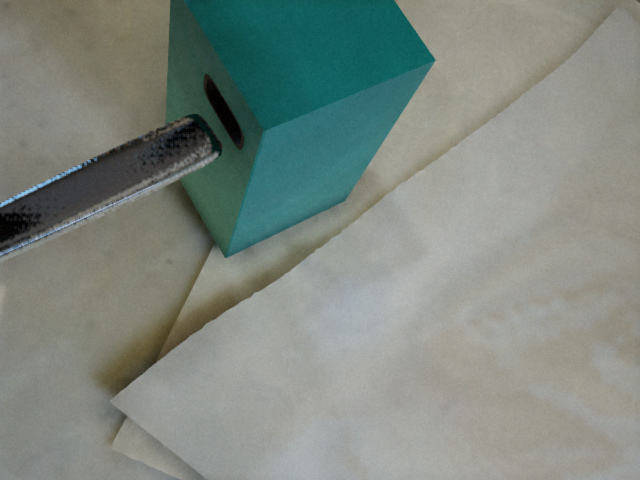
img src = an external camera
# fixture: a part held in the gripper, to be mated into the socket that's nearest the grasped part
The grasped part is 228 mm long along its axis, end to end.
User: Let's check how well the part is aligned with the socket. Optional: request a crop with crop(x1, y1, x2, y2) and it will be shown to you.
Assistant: crop(50, 0, 350, 300)
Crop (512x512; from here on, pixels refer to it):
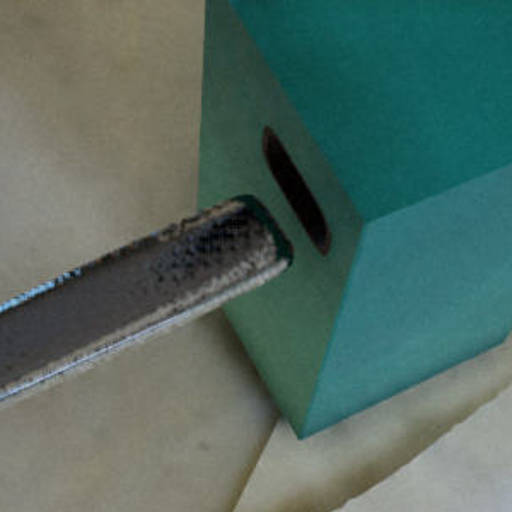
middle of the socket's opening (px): (295, 191)
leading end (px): (277, 226)
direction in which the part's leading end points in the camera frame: [0.79, -0.47, 0.41]
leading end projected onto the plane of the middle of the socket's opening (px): (305, 215)
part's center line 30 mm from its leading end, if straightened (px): (98, 298)
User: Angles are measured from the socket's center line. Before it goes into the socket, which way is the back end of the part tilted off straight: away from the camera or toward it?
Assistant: The back end is tilted 3° toward the camera.
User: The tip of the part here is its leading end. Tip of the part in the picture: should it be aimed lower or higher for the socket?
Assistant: lower
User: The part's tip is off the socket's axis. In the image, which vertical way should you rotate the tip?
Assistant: Down
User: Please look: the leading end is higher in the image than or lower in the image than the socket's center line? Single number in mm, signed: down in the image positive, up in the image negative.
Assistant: 4.0
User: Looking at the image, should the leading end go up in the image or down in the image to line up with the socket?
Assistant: up
